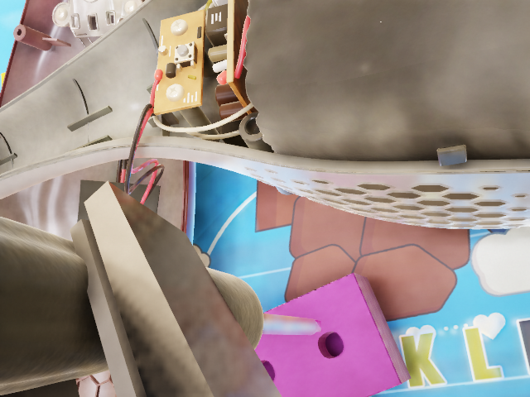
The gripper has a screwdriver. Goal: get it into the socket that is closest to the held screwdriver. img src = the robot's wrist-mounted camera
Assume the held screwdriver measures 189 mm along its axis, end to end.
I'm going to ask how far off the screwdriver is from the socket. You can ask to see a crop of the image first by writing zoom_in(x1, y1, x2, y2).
zoom_in(280, 290, 380, 390)
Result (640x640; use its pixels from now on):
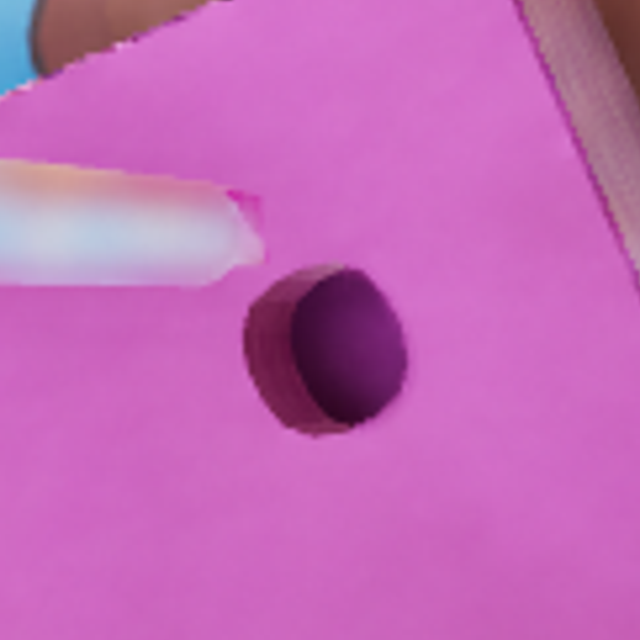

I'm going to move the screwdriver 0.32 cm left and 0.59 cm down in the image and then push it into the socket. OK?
Yes. It's already straight, so go ahead.
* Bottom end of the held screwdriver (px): [253, 236]
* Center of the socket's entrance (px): [324, 349]
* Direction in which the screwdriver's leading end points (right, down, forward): [0.34, 0.21, 0.92]
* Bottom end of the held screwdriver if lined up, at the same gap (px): [191, 363]
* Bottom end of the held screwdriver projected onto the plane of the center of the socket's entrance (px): [379, 236]
